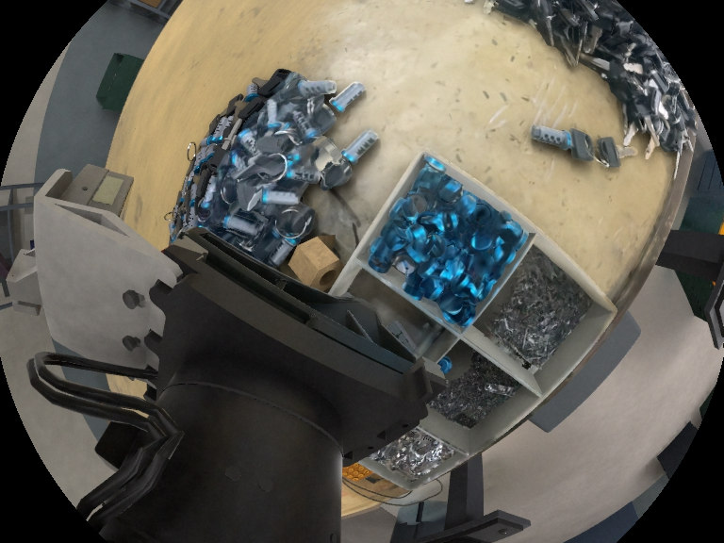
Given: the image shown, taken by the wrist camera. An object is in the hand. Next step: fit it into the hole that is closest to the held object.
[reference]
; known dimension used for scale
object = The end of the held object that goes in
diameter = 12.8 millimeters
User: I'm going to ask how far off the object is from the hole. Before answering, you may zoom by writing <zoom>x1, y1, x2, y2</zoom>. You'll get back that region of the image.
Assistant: <zoom>260, 240, 360, 340</zoom>
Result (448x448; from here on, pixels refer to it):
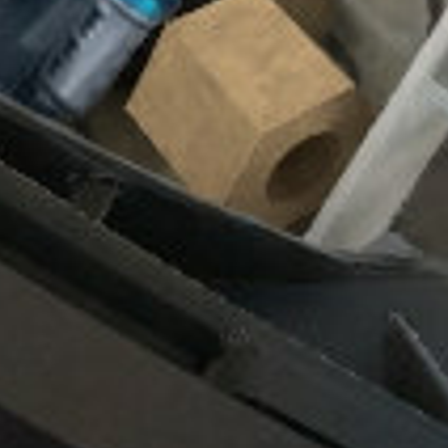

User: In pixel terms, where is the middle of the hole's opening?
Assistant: (303,167)

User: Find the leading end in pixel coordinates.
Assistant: (368,258)

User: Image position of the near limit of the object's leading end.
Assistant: (359,249)

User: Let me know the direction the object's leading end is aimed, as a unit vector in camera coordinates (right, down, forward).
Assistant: [-0.66, -0.67, 0.35]

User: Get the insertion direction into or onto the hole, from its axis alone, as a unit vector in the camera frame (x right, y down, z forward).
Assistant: [-0.65, -0.65, 0.38]

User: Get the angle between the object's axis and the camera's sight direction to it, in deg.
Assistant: 71

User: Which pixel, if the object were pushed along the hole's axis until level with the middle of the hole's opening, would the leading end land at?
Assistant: (290,171)

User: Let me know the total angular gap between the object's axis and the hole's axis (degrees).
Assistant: 2
